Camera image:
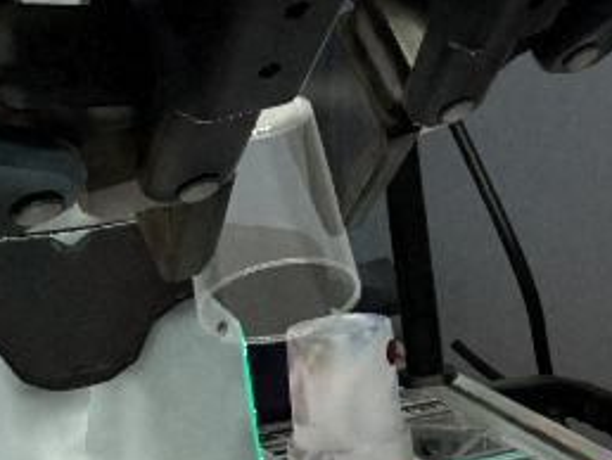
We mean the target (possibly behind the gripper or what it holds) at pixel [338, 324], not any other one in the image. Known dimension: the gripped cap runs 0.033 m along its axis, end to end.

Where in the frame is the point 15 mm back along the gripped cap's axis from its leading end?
x=264, y=218
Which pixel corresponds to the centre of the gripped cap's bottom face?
x=279, y=300
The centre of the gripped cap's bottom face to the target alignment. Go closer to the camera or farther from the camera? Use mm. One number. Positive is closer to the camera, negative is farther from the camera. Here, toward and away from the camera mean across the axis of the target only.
3
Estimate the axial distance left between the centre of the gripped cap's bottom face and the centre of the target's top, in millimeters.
5
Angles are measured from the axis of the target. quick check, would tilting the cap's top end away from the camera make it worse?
no
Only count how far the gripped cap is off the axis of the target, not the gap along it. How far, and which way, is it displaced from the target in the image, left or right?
9 mm left
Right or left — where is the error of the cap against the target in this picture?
Left
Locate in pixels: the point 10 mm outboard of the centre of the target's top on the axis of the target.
x=333, y=264
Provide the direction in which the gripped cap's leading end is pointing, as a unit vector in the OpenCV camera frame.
[0.11, 0.93, 0.34]
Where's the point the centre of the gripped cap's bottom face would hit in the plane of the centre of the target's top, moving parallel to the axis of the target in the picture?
x=282, y=327
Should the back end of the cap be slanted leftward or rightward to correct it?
It should be slanted rightward.
